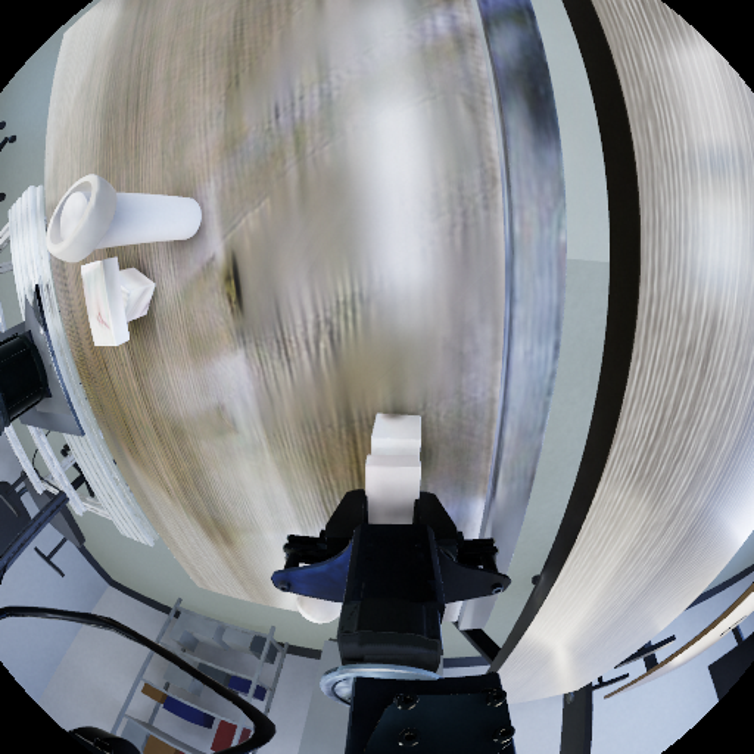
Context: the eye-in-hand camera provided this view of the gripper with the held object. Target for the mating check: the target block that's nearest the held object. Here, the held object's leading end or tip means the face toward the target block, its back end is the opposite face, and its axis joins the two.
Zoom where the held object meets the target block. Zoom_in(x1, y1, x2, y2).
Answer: zoom_in(300, 410, 460, 570)
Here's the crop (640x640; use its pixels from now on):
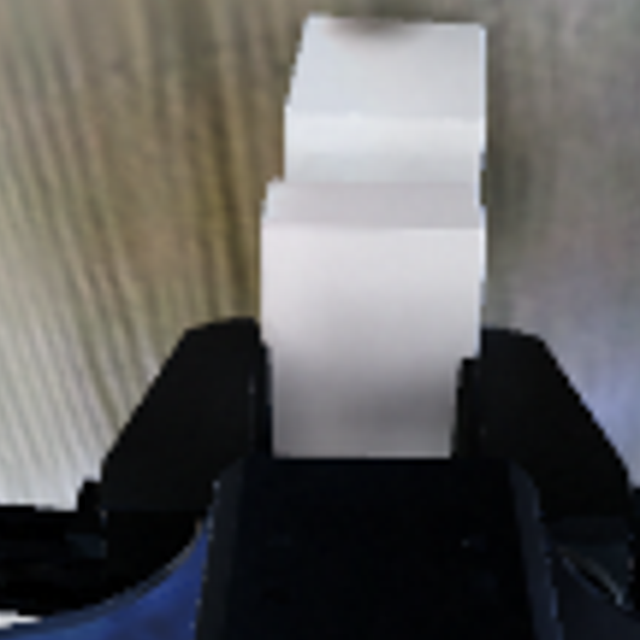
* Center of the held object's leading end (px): (367,354)
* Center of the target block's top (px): (377,267)
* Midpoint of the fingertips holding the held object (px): (367,384)
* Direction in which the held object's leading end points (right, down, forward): [0.04, -0.21, 0.98]
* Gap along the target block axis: 20 mm
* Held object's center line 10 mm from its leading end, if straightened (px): (362,403)
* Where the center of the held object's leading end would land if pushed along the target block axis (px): (376,268)
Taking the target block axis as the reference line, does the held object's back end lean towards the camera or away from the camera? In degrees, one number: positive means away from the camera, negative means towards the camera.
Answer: -12
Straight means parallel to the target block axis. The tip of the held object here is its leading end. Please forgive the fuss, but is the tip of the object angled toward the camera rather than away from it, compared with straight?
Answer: No
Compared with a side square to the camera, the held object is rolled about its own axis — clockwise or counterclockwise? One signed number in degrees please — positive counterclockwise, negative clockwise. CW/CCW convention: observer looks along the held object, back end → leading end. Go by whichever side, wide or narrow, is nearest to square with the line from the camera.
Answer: -2
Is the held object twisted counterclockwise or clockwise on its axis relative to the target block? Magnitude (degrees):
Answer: 2 deg counterclockwise
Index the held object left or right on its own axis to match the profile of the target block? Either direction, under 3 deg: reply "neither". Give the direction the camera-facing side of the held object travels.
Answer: neither
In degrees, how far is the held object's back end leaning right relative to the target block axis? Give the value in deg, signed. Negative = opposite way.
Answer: 3
